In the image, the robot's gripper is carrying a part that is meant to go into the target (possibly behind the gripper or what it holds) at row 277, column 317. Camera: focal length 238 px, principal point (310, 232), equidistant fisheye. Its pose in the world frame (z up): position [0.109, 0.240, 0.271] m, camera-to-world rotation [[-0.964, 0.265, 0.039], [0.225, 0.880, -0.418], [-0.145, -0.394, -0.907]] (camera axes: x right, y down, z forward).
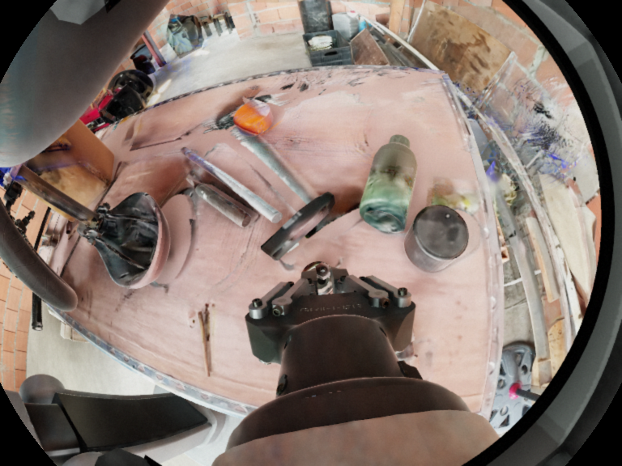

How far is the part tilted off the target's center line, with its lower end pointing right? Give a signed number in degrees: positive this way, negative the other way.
-6
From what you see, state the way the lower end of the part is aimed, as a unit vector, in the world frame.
[0.13, 0.12, -0.98]
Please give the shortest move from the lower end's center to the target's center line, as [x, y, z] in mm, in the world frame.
[6.9, -0.8, 0.0]
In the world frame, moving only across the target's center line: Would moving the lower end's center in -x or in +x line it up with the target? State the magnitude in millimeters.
+x, 6.9 mm
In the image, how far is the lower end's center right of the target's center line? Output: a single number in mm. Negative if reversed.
+6.9
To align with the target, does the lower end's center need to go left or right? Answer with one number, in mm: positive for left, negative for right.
+6.9
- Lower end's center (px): (322, 272)
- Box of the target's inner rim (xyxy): [306, 266, 329, 289]
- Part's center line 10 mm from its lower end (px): (322, 269)
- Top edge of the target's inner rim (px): (317, 266)
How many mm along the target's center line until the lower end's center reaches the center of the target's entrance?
Can't tell exactly when looking along the axis: probably 6 to 33 mm. A look from the side would settle it.
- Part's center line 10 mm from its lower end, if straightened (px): (321, 270)
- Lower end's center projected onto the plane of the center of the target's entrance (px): (324, 276)
